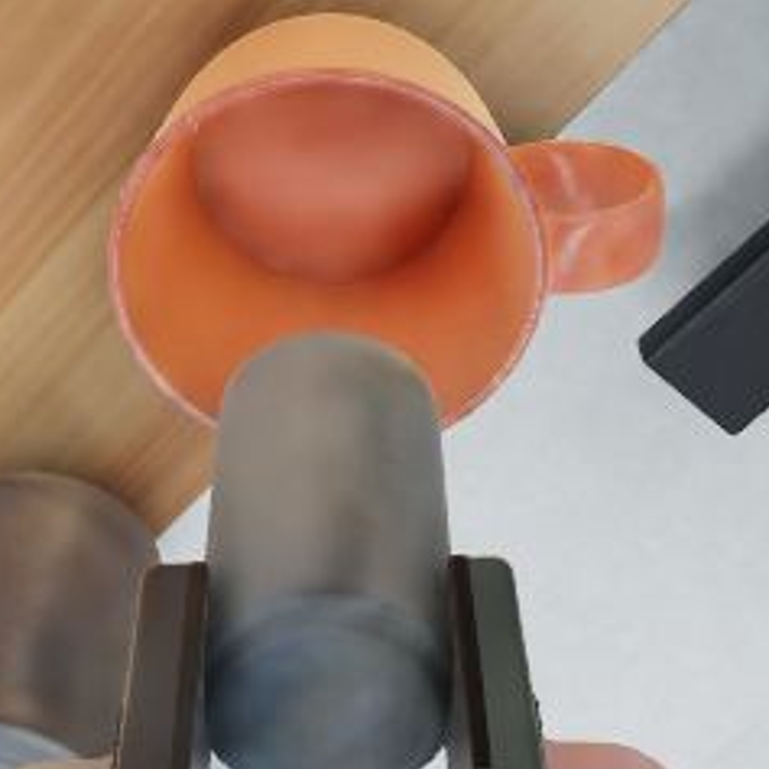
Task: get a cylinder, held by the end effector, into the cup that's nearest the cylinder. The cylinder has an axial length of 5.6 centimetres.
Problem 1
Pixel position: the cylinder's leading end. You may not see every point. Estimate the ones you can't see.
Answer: (329, 422)

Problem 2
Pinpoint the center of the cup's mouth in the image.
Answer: (329, 277)

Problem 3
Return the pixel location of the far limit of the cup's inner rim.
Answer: (326, 450)

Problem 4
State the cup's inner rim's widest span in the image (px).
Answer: 410 px

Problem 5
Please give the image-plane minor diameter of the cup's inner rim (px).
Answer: 364 px

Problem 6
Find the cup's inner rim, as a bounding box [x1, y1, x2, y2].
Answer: [123, 84, 533, 448]

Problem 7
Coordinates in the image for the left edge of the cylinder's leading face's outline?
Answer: (218, 420)

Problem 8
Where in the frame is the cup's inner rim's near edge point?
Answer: (333, 82)

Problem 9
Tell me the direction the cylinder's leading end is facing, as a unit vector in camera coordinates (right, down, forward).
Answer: [-0.05, -0.51, 0.86]

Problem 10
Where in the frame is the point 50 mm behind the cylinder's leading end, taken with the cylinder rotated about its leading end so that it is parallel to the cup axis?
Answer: (324, 682)

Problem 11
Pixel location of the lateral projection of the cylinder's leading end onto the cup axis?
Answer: (328, 337)

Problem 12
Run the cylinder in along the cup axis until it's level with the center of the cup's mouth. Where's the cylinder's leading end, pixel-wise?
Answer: (330, 358)

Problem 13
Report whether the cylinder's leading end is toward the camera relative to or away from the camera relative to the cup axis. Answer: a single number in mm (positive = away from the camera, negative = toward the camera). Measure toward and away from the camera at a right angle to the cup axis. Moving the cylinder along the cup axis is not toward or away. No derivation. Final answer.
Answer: 12.4

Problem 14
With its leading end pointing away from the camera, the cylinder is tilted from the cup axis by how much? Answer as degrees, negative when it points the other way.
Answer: -1
